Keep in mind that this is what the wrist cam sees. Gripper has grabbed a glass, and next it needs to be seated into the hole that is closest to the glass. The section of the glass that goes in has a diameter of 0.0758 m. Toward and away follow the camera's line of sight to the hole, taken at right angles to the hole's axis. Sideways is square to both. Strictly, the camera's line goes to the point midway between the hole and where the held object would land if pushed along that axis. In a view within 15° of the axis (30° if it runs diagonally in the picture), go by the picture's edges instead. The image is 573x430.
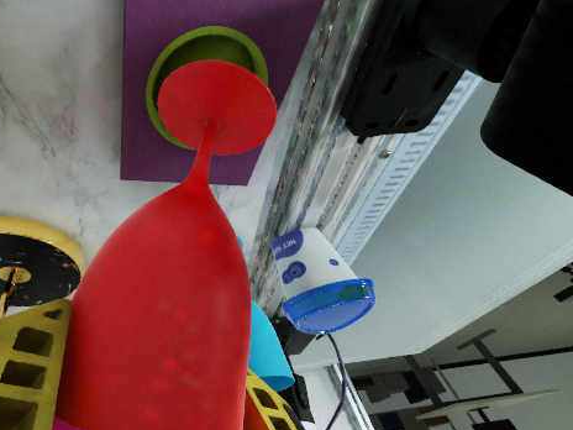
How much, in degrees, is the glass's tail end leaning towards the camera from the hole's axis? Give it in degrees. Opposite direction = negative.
-7.2
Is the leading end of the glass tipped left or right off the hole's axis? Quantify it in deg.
26.8° right
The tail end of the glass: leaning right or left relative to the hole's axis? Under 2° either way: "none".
Left
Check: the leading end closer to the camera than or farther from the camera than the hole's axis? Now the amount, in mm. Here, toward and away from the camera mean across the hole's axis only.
0.9 mm closer
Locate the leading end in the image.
(214, 114)
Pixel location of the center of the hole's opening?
(207, 97)
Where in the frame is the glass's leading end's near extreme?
(188, 62)
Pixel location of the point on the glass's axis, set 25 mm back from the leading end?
(207, 144)
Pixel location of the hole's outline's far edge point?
(225, 139)
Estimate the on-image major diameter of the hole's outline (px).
117
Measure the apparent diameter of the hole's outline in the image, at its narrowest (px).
103
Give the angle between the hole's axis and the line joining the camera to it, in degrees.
26.8
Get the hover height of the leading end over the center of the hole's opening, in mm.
27.3
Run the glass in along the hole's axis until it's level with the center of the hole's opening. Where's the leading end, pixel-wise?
(207, 96)
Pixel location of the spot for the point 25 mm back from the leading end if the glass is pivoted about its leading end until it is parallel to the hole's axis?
(223, 134)
